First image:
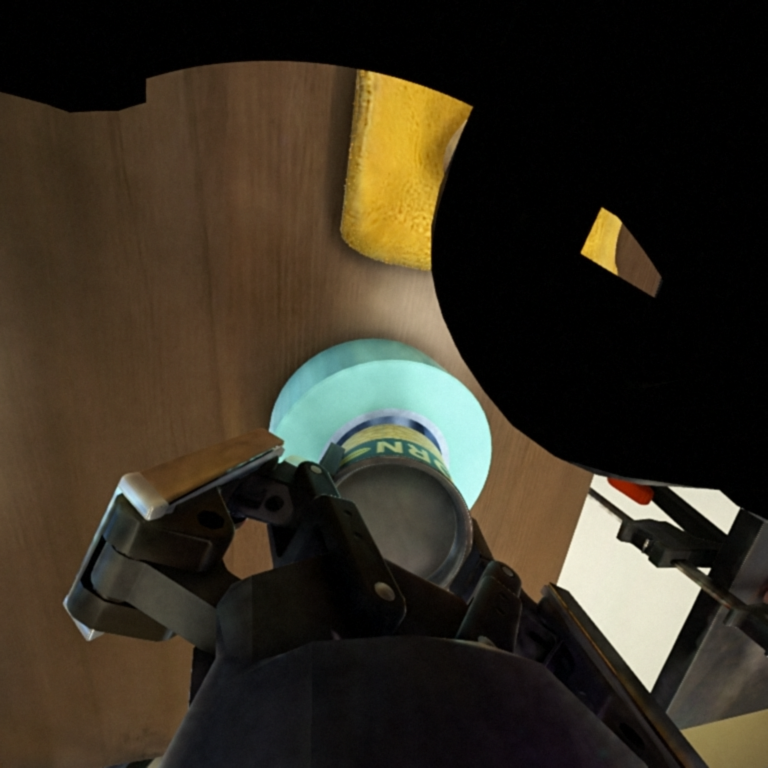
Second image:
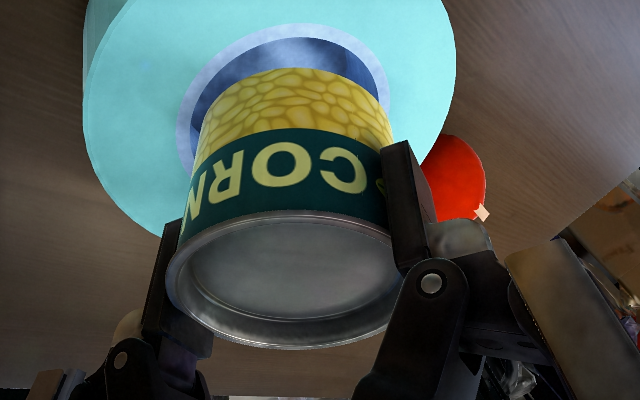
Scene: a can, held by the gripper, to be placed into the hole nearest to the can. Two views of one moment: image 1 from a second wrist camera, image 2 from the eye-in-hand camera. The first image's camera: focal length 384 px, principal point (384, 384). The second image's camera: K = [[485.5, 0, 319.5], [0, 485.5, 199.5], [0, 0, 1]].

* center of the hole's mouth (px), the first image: (385, 471)
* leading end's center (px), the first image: (388, 481)
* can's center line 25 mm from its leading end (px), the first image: (388, 502)
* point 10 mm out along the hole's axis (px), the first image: (389, 481)
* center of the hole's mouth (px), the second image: (289, 130)
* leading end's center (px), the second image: (297, 148)
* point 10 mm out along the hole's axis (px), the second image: (297, 147)
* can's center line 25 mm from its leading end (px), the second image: (297, 204)
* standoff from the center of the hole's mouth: 9.7 mm
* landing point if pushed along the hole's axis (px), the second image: (289, 131)
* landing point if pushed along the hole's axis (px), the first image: (384, 471)
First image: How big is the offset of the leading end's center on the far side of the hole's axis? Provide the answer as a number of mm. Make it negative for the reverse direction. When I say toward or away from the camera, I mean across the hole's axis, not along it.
0.0
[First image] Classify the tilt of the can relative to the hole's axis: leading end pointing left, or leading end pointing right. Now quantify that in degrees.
8° right
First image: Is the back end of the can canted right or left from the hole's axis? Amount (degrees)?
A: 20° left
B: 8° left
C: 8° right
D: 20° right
B
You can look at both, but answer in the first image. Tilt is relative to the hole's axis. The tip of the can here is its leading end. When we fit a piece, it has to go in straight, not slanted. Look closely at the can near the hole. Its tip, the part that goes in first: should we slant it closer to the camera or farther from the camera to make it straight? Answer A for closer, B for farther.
A
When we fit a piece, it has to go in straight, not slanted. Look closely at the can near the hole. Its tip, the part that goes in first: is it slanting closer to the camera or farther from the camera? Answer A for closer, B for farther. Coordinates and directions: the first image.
B
